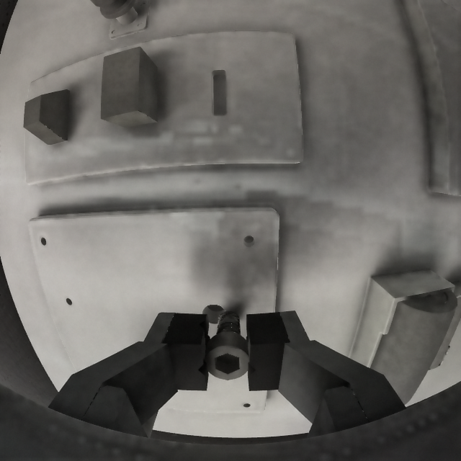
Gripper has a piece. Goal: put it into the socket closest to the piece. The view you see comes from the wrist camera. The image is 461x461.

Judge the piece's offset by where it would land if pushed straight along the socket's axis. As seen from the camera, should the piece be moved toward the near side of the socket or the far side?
near
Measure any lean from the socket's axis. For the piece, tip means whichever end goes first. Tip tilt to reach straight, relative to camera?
8° toward the camera.
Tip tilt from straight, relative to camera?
8° away from the camera.
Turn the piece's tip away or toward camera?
toward
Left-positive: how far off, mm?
-5.8 mm
